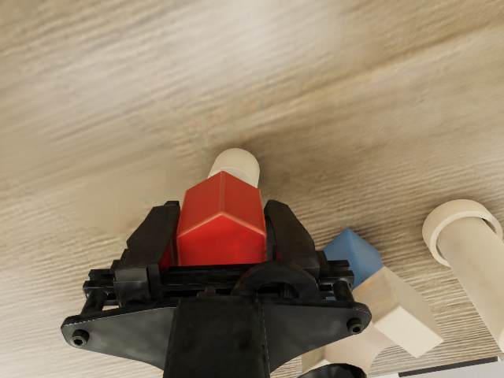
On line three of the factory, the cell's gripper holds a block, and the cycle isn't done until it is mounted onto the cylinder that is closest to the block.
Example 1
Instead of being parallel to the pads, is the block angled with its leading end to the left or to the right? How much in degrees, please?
0°

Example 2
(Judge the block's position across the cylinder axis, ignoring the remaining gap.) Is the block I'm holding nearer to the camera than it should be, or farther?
It's farther than it should be.

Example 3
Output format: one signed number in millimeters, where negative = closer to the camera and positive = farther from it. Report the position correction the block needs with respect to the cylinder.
-4.2

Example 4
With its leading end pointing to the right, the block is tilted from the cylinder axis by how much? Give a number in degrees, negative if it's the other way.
-8
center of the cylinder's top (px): (230, 191)
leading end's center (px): (223, 208)
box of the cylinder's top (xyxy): [204, 167, 256, 214]
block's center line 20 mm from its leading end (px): (223, 230)
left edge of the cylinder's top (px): (204, 183)
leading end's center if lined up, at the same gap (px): (226, 202)
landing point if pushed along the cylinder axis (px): (226, 197)
